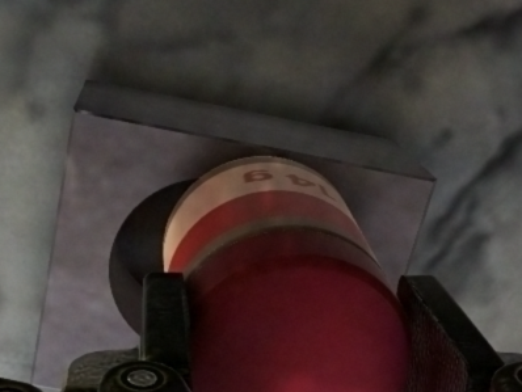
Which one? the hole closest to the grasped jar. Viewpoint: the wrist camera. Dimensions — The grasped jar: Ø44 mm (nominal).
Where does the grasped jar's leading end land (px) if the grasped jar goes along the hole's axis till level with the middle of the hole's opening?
(255, 238)

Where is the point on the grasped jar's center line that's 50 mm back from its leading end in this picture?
(290, 358)

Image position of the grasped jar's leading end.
(256, 242)

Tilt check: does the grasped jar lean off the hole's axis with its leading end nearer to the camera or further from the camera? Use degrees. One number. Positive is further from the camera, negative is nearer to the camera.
-6

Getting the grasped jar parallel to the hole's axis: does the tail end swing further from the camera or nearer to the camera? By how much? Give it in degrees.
nearer, 6°

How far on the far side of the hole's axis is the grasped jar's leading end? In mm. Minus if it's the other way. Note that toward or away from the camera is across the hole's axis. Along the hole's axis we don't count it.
-5

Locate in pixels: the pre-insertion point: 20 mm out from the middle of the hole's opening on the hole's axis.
(209, 305)

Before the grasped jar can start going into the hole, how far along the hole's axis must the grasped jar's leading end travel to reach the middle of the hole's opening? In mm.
3 mm

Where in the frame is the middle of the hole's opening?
(205, 271)

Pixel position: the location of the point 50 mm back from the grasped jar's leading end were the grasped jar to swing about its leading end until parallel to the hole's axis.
(286, 334)

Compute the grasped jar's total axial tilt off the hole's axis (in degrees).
6°
